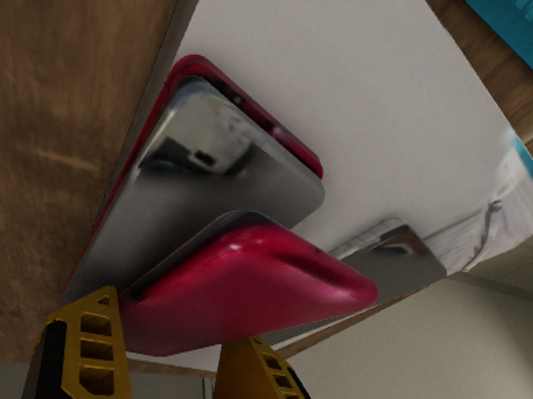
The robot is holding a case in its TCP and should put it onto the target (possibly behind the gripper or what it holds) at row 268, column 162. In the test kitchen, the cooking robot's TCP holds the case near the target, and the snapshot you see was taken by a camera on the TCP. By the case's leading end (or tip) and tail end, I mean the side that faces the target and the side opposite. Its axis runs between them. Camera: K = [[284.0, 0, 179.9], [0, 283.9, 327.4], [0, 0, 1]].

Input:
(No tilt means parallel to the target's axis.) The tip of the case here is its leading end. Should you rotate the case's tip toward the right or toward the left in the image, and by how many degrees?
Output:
Toward the left, 5°
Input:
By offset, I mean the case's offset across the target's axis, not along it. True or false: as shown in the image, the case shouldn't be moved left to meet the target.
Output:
False
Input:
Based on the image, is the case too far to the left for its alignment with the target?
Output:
No
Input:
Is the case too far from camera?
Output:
Yes
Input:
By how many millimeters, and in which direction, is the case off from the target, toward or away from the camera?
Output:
11.4 mm away from the camera
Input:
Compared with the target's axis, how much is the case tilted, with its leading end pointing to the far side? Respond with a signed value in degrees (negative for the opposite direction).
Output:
-10
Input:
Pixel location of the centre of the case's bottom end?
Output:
(179, 313)
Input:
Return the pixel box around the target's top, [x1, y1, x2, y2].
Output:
[58, 79, 334, 334]
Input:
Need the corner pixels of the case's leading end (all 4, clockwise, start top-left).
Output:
(73, 329), (240, 194), (383, 283), (162, 347)
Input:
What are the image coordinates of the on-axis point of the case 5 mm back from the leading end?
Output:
(179, 322)
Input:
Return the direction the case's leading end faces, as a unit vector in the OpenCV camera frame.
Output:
[0.07, -0.96, 0.28]
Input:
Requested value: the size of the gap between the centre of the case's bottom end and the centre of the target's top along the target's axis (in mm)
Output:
19.2 mm
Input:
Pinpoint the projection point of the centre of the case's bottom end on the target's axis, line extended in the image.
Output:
(162, 301)
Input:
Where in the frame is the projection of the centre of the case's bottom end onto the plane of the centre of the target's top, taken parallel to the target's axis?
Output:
(179, 282)
